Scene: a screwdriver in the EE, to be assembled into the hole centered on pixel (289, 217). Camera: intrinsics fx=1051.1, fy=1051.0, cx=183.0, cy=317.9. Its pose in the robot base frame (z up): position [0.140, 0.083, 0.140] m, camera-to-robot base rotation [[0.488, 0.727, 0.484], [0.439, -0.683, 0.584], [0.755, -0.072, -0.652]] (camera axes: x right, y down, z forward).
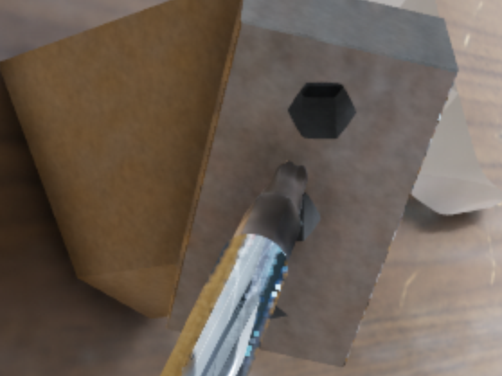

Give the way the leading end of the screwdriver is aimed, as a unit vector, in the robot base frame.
[0.10, 0.96, -0.25]
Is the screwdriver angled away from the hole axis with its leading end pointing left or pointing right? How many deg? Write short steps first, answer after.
Leading end at (294, 169)
30 mm back along its center line: (243, 289)
If it were straight, that would be at (292, 295)
The difference has a component of 48.4 px left
At about 8.75 px/mm, that's 48.4 / 8.75 = 5.5 mm
Its back end leans asin(5.5 / 30) = 11° that way, so its leading end points right
Final answer: Right, 11°
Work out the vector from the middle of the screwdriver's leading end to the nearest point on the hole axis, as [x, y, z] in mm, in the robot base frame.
[8.7, -2.1, -4.7]
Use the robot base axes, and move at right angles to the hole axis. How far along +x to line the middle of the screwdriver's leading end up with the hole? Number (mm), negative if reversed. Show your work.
Move right ≈ -0.6 mm, along [0.46, 0.36, 0.81]
Move farther from the camera ≈ 10.1 mm, along [0.89, -0.18, -0.42]
x: -0.6 × 0.46 + 10.1 × 0.89 = 8.7 mm
Final answer: 8.7
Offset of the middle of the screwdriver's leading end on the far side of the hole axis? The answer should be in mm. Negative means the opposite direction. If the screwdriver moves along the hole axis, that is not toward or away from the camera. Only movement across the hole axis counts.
-10.1
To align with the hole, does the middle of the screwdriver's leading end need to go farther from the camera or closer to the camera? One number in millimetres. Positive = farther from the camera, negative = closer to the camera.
10.1
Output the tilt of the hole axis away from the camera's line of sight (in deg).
31°
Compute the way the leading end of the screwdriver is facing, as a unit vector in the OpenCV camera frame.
[0.28, -0.57, 0.77]
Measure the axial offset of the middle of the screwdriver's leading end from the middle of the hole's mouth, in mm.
4.3 mm
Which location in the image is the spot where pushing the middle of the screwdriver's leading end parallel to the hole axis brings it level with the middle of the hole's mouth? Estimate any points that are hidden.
(295, 154)
